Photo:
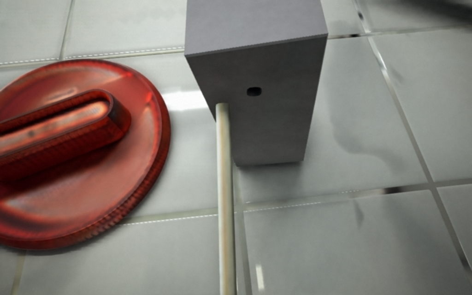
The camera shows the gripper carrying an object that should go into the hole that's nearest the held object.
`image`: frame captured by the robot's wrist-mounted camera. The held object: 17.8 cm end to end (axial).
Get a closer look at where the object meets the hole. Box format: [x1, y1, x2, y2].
[150, 20, 320, 190]
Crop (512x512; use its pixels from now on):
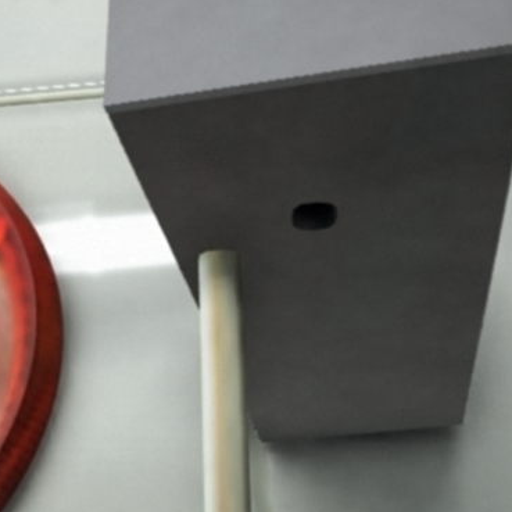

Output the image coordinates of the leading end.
(220, 261)

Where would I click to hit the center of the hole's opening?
(314, 216)

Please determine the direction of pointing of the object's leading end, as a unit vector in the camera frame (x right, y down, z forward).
[-0.04, -0.94, 0.35]

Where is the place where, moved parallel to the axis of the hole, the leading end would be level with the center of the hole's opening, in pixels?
(219, 198)

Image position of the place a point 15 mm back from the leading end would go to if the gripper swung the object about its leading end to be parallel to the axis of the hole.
(223, 398)

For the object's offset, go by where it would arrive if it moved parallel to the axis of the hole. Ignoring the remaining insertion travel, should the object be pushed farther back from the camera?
Yes.

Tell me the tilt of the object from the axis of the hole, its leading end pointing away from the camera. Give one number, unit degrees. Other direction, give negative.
-4

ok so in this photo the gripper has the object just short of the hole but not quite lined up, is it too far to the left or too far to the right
too far to the left

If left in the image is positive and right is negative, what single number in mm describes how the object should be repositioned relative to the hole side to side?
-10.0 mm
